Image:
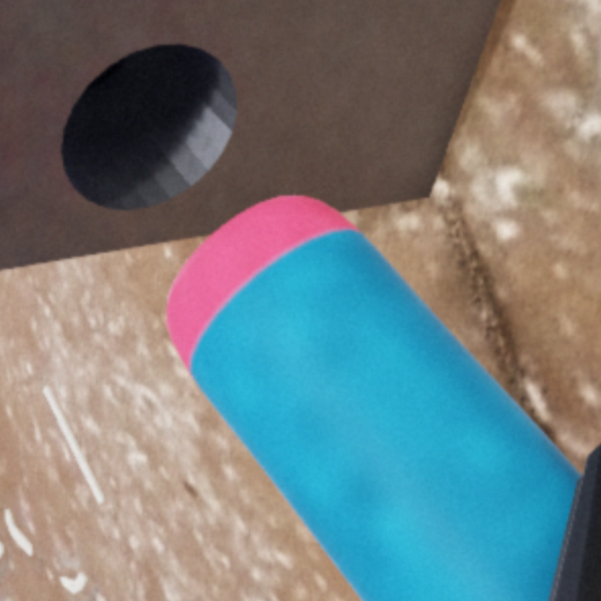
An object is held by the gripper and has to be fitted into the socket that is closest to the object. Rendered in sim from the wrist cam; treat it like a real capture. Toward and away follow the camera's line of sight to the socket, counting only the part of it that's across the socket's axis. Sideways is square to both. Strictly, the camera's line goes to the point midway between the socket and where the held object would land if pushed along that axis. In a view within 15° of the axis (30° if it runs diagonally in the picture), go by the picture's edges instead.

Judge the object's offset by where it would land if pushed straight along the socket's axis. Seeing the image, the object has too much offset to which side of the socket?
The left
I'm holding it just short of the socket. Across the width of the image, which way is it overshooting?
To the left.
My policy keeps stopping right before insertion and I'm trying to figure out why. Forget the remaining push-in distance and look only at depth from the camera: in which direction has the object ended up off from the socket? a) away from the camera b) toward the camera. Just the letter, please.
a
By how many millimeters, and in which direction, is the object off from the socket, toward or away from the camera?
0.8 mm away from the camera
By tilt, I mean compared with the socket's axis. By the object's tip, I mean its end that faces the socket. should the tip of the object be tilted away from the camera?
yes
